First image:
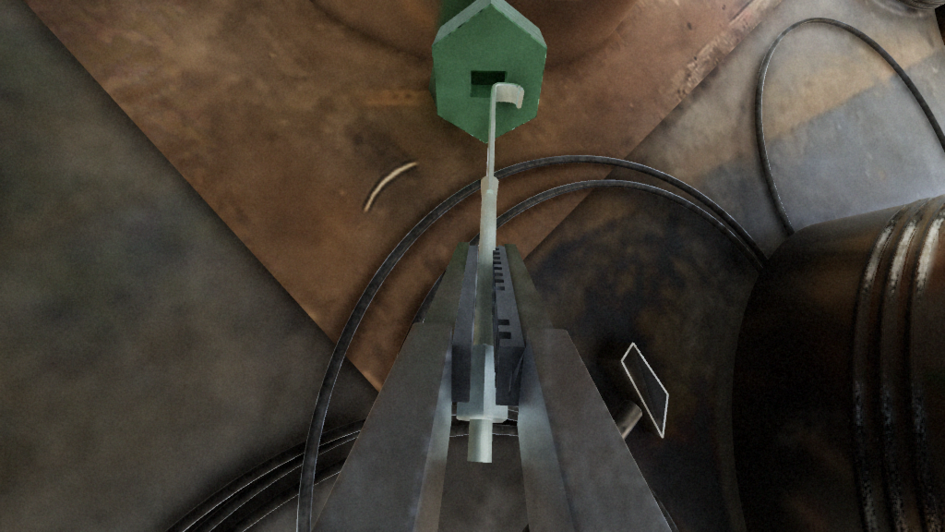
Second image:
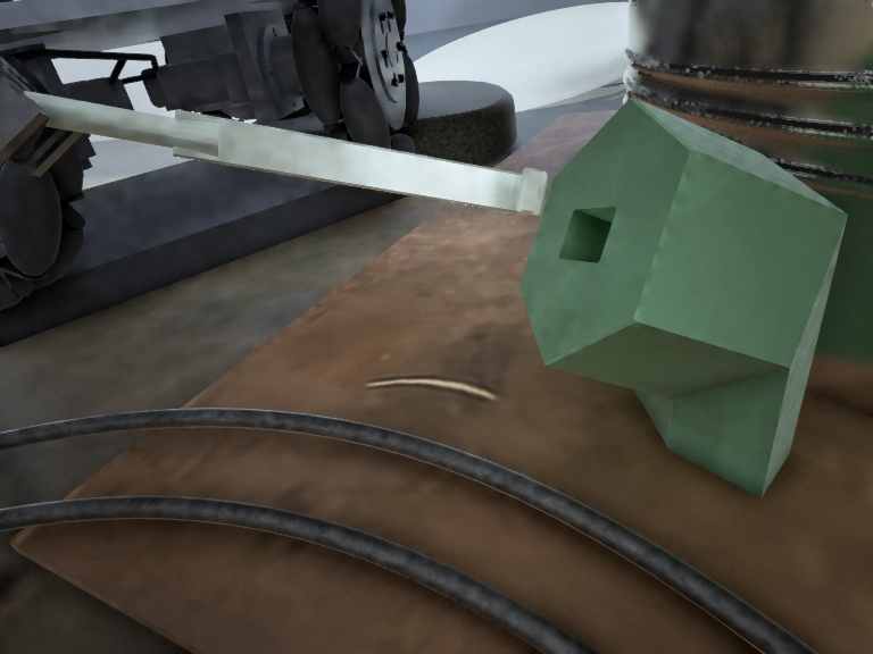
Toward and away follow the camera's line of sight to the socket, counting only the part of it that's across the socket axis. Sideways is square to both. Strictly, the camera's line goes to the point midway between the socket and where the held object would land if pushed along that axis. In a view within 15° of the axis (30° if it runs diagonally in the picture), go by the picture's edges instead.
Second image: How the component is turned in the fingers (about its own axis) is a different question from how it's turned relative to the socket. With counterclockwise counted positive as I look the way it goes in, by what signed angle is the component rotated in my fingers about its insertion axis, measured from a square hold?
-3.1°
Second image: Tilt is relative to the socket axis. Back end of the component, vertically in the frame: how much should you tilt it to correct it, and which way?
8.7°, up
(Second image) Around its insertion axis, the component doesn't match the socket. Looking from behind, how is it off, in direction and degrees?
Clockwise by 3.3°
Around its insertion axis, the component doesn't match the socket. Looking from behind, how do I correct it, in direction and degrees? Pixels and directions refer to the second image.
Counter-clockwise by 3.3°
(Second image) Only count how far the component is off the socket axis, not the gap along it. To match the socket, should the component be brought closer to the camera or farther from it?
Farther
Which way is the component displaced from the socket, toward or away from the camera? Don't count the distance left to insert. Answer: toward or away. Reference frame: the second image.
toward
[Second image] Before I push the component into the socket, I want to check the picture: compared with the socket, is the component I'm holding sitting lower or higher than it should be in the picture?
higher
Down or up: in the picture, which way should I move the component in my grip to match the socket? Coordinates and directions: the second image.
down
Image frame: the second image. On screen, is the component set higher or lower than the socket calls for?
higher
